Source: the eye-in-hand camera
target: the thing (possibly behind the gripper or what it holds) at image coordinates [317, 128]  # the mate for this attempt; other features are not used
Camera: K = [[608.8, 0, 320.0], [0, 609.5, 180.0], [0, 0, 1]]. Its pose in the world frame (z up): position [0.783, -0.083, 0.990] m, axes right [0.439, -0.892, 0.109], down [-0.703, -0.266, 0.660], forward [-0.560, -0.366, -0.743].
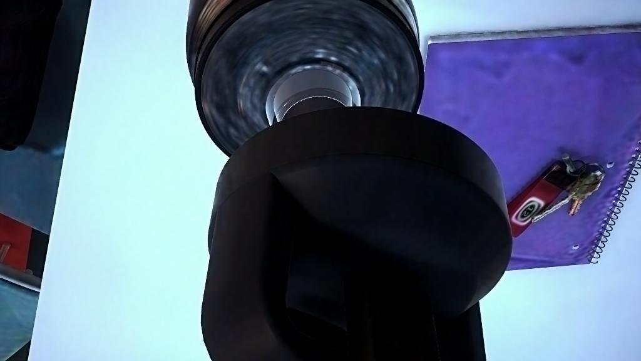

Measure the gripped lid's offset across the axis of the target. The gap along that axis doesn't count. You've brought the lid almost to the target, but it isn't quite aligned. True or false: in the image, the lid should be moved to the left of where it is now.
True
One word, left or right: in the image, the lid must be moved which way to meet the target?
left
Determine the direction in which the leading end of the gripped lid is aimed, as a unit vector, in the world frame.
[0.18, -0.08, -0.98]
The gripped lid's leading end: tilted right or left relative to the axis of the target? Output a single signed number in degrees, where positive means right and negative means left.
9.5
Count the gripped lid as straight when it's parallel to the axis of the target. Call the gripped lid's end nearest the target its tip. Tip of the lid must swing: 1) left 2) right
1
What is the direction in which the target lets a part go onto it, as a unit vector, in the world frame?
[0.00, 0.00, -1.00]
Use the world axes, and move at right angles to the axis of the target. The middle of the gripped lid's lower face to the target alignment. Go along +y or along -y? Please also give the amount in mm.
+y, 6 mm
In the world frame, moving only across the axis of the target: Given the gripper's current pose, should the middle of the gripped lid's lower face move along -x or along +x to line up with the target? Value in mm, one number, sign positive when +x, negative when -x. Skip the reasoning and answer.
-3
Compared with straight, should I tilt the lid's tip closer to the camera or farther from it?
Farther from the camera.
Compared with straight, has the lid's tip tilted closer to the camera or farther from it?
Closer to the camera.
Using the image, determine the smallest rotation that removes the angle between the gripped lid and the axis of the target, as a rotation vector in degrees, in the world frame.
[4, 10, 0]
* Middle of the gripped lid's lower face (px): (357, 211)
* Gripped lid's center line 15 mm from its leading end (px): (357, 259)
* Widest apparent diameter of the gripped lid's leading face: 288 px
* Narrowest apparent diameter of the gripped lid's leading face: 181 px
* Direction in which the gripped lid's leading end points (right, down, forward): [0.04, -0.75, 0.66]
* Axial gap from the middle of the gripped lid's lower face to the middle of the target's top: 38 mm
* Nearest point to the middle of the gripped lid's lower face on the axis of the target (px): (332, 213)
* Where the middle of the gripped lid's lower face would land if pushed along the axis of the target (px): (339, 126)
